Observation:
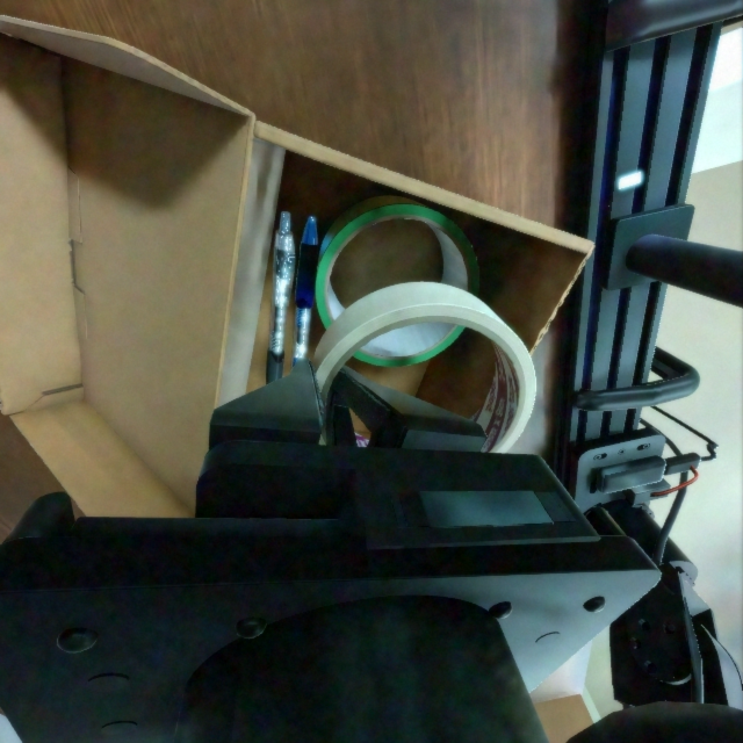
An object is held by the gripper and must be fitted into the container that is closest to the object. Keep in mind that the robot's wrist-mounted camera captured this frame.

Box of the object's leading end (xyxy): [310, 282, 509, 454]
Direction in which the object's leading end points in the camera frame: [-0.09, -0.51, 0.86]
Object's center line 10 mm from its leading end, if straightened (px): (416, 392)
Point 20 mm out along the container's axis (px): (368, 429)
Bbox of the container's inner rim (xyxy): [203, 136, 584, 539]
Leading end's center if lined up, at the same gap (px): (365, 408)
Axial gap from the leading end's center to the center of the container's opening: 4.7 mm
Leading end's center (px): (411, 380)

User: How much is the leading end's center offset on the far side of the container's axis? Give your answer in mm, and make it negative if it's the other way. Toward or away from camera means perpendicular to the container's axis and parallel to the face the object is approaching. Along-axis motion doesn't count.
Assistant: -9.1

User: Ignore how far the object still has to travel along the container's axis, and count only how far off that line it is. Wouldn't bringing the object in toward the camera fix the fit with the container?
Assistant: No
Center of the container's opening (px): (365, 402)

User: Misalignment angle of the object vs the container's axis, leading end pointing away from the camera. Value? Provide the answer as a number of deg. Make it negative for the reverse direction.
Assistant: -1
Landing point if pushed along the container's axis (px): (409, 375)
